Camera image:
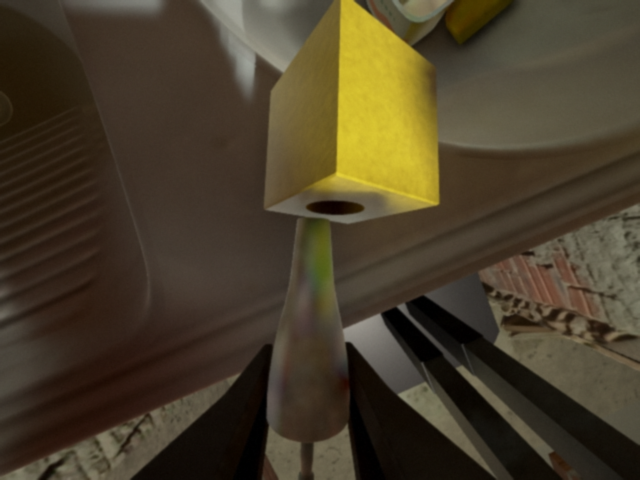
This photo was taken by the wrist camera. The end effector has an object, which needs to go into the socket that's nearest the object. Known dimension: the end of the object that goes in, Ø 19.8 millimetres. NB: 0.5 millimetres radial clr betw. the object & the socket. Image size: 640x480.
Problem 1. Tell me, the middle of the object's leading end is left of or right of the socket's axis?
left
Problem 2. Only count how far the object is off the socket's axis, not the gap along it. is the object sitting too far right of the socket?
no
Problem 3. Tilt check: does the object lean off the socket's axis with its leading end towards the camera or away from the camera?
towards
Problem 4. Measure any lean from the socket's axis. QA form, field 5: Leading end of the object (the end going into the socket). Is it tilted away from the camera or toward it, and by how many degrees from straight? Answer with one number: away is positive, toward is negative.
-5°
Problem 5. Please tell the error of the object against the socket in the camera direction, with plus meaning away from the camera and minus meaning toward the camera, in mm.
+4 mm
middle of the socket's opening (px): (334, 208)
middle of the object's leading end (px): (313, 219)
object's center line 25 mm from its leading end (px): (311, 287)
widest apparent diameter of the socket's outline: 59 px
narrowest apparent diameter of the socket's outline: 15 px
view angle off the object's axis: 84°
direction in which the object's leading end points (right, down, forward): [0.03, -1.00, 0.03]
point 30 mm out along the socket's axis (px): (332, 295)
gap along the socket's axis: 0.003 m
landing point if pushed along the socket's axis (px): (314, 210)
